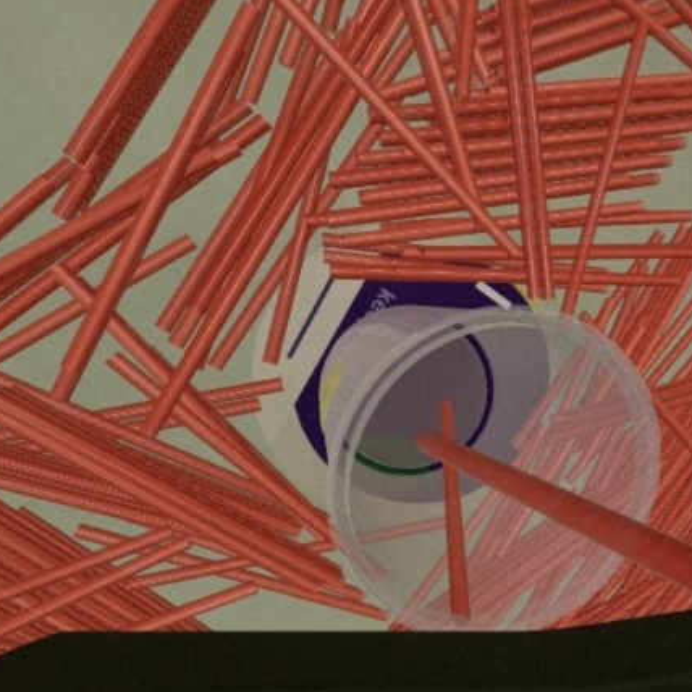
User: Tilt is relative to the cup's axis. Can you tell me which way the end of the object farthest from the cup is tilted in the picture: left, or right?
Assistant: Right
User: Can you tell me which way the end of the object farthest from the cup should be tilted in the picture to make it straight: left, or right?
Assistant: Left
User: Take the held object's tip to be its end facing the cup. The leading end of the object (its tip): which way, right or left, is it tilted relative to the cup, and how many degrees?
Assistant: Left, 9°
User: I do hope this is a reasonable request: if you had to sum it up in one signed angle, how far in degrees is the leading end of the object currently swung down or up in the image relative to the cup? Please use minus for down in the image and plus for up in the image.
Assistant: -3°
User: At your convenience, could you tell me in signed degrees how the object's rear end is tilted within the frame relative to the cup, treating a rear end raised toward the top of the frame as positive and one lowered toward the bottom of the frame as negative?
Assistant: +3°
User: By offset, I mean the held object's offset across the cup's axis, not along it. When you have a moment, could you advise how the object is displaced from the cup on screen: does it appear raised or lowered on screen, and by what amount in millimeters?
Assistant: Raised, 16 mm
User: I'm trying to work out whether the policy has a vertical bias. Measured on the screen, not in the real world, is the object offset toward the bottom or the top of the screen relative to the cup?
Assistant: Top
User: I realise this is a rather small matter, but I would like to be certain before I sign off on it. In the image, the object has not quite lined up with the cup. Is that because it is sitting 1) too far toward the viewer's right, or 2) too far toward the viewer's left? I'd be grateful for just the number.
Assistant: 2
